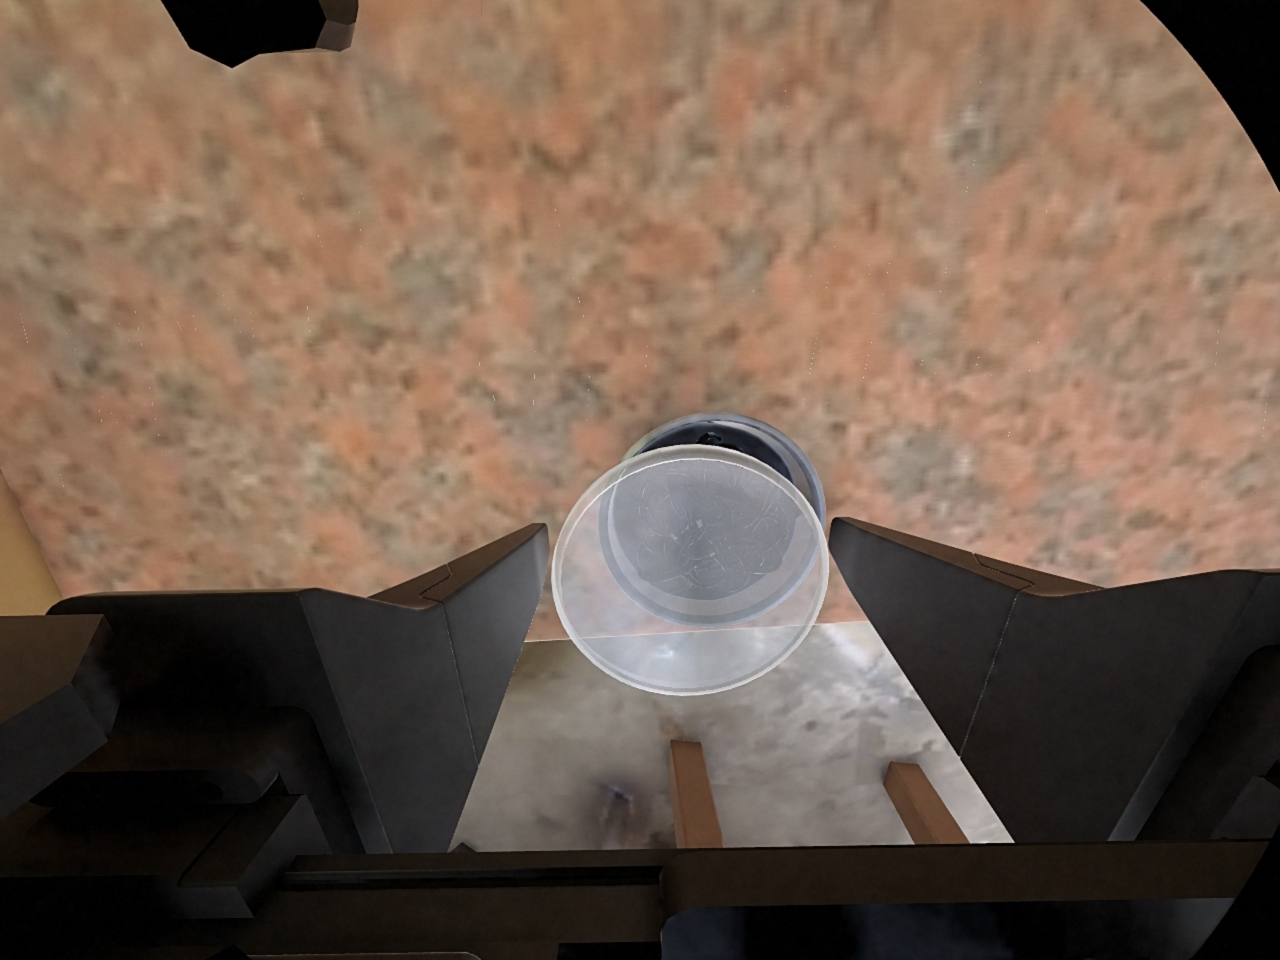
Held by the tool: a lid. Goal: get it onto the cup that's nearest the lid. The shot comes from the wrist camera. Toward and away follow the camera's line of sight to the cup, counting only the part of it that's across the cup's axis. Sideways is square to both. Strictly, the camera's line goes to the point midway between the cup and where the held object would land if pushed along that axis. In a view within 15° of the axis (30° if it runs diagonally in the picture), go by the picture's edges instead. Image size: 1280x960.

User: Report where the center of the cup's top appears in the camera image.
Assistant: (712, 528)
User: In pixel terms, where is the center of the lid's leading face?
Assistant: (687, 574)
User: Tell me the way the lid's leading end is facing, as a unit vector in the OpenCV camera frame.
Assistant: [-0.01, -0.29, 0.96]
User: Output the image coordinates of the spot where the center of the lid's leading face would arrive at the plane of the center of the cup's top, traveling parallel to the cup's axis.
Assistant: (682, 552)
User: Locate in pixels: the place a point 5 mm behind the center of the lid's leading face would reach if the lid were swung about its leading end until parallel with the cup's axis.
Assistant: (690, 582)
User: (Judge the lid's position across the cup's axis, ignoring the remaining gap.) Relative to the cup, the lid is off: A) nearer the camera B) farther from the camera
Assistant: B
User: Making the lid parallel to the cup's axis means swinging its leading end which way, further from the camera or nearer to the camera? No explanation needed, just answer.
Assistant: Further
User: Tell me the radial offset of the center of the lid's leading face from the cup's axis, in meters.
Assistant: 0.0137
